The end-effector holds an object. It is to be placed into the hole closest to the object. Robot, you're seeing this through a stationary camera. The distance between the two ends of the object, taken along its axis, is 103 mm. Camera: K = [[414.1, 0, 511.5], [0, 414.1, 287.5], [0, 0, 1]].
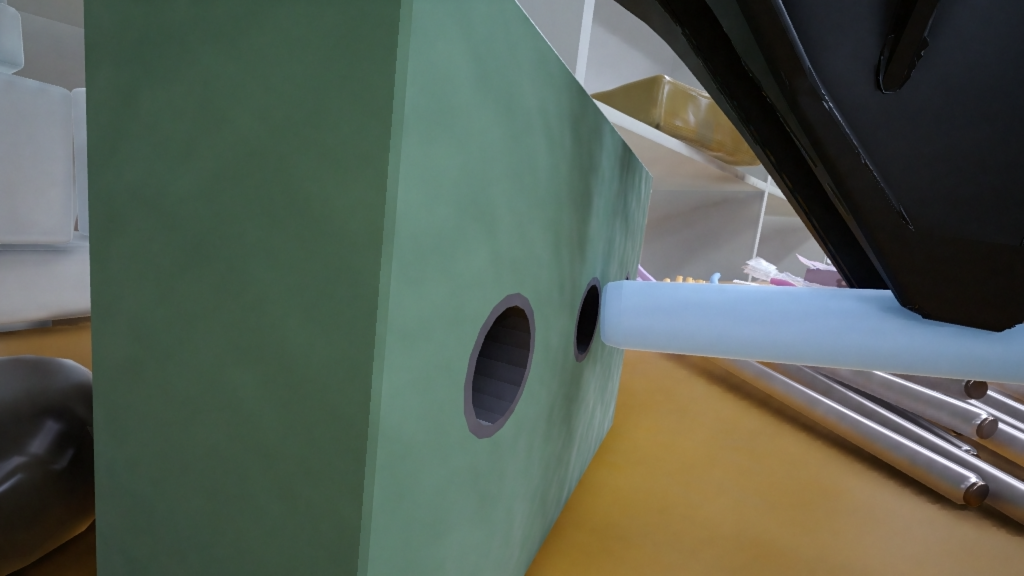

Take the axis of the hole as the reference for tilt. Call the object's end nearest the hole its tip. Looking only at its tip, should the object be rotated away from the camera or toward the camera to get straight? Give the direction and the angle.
Away from the camera, 7°

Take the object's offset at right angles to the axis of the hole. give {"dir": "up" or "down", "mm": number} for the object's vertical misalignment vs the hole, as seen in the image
{"dir": "up", "mm": 1.8}

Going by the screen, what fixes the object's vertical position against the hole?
Bring it lower

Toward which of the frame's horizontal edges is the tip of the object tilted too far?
Toward the bottom edge

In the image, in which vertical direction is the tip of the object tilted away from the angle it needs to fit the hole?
Down
